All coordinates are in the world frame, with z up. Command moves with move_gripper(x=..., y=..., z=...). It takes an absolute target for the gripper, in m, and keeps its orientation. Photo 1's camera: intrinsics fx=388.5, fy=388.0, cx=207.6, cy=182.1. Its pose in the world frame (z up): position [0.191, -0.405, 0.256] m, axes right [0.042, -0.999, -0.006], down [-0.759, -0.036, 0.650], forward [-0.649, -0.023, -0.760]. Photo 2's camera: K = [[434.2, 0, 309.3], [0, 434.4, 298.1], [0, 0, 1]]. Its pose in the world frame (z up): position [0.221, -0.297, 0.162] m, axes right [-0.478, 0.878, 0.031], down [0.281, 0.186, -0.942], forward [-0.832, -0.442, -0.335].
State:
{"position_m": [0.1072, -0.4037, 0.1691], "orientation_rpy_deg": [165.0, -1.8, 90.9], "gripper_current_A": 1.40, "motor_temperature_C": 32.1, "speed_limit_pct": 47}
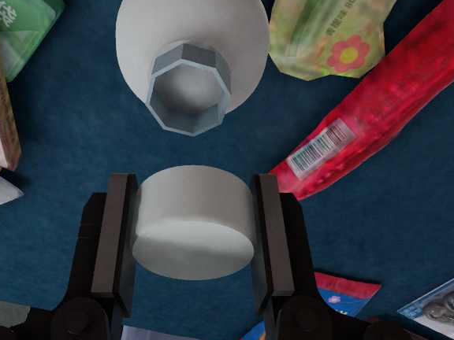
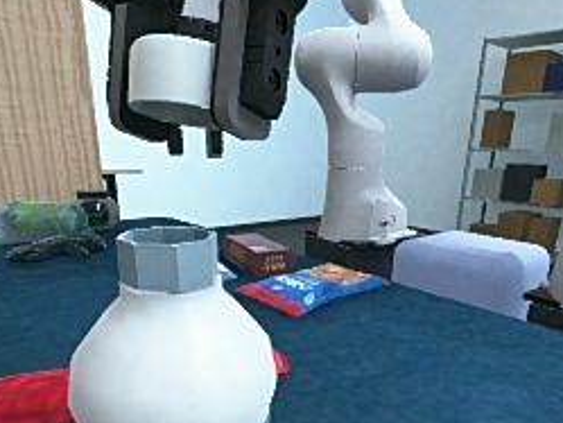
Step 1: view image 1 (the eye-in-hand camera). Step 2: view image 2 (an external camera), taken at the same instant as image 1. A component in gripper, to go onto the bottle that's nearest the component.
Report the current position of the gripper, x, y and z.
[0.1072, -0.4037, 0.1691]

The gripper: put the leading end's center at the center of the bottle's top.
move_gripper(x=0.1233, y=-0.3999, z=0.1336)

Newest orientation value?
[165.0, -1.8, 90.9]
